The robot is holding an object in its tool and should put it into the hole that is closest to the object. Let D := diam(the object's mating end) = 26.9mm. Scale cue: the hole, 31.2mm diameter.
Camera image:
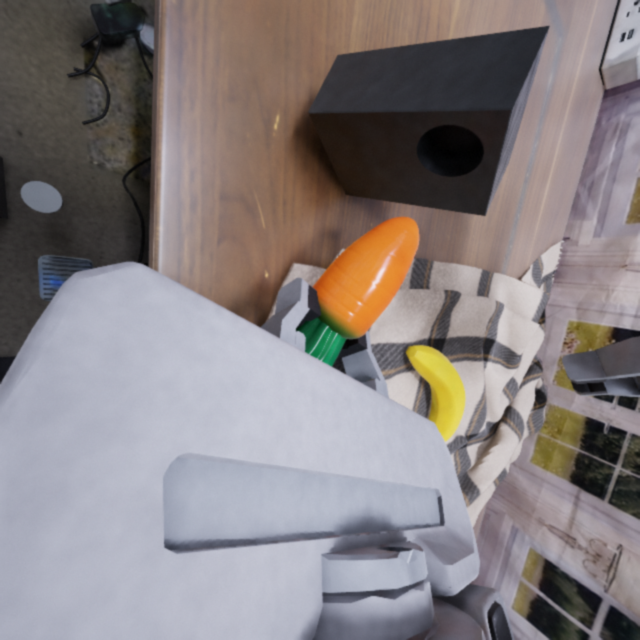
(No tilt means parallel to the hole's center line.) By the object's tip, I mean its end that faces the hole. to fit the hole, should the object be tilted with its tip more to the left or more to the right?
left
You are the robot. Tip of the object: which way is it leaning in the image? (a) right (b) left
a
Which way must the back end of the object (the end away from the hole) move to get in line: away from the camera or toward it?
Toward it
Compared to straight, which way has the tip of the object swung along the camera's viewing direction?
Toward the camera
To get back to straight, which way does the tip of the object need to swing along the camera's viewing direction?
Away from the camera
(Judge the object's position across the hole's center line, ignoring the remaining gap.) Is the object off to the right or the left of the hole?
It's off to the left.
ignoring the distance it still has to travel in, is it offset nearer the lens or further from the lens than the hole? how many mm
further from the lens, 15 mm
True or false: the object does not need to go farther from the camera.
True
